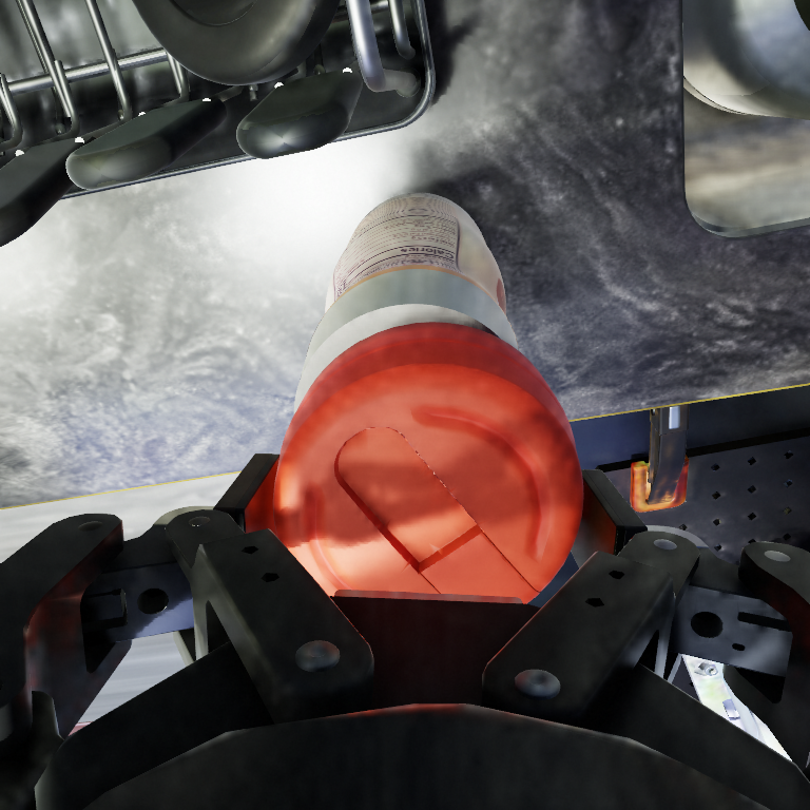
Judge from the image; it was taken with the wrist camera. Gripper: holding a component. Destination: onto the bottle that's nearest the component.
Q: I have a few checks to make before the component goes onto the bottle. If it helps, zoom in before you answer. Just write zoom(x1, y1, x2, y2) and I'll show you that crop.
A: zoom(180, 220, 610, 650)
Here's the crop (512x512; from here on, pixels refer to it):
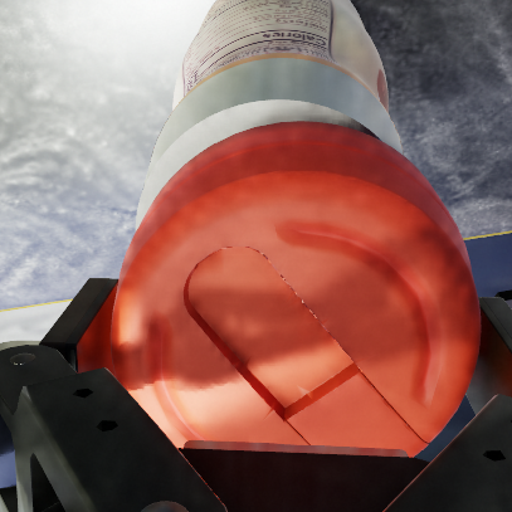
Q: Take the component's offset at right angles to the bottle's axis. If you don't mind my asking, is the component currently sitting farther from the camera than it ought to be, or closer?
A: farther
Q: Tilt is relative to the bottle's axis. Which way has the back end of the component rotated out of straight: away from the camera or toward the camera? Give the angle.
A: Toward the camera, 4°
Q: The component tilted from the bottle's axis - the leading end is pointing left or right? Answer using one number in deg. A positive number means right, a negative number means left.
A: -1
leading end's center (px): (292, 279)
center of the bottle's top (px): (276, 238)
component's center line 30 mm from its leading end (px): (292, 352)
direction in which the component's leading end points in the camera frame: [0.03, -0.39, 0.92]
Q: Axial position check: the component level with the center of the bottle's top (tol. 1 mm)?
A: no
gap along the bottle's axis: 9 mm
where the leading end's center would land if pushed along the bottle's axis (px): (292, 260)
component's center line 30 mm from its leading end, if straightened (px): (290, 361)
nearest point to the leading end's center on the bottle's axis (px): (275, 256)
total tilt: 4 deg
